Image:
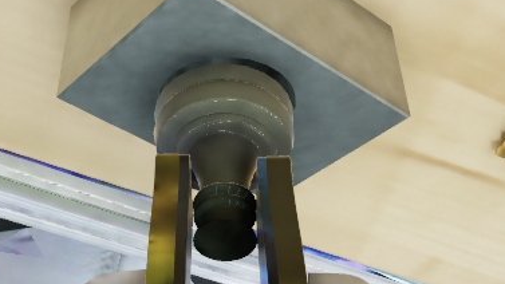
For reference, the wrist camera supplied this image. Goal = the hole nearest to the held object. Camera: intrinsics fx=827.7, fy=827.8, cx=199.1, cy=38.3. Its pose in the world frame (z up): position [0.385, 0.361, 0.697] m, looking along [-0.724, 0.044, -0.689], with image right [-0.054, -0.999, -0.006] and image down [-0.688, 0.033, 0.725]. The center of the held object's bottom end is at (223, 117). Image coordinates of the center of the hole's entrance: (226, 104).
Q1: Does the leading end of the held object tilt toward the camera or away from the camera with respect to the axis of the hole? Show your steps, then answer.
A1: If it were straight, the held object would be seen about 52° from end-on
It's seen about 43° from end-on
Its tail end leans 52 - 43 = 9° toward the camera, so its leading end points away from the camera
Final answer: Away
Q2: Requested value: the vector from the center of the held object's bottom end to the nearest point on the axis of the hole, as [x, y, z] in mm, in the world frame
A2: [-4.6, -0.5, 0.0]
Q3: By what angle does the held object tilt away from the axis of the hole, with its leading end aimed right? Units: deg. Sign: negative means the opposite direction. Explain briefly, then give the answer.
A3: Leading end at (223, 117)
30 mm back along its center line: (225, 222)
If it were straight, that would be at (225, 236)
The difference has a component of 0.4 px left
At about 5.09 px/mm, that's 0.4 / 5.09 = 0.1 mm
Its tail end leans asin(0.1 / 30) = 0° that way
Final answer: 0
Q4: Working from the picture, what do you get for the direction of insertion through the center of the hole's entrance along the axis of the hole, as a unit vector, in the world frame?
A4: [0.00, 0.00, -1.00]
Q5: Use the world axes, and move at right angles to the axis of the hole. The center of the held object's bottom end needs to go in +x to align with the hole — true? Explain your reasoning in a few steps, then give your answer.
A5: Move right ≈ 0.6 mm, along [-0.02, -1.00, 0.00]
Move away from the camera ≈ 4.6 mm, along [-1.00, 0.02, 0.00]
x: 0.6 × -0.02 + 4.6 × -1.0 = -4.6 mm
Final answer: No
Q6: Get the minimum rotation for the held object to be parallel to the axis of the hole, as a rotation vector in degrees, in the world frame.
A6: [0, -9, 0]
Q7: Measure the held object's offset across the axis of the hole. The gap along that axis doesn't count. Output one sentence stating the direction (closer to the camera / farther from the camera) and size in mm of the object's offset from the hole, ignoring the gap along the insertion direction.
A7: The object is 4.6 mm closer to the camera.
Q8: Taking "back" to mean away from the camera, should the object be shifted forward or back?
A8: back
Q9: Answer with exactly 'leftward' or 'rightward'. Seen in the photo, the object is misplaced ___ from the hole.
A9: leftward
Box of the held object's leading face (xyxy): [154, 63, 292, 165]
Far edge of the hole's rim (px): (226, 145)
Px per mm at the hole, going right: 4.3
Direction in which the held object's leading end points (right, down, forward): [0.01, -0.61, 0.79]
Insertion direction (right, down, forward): [0.01, -0.73, 0.69]
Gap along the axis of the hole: 7.4 mm
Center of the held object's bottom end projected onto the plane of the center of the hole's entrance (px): (223, 91)
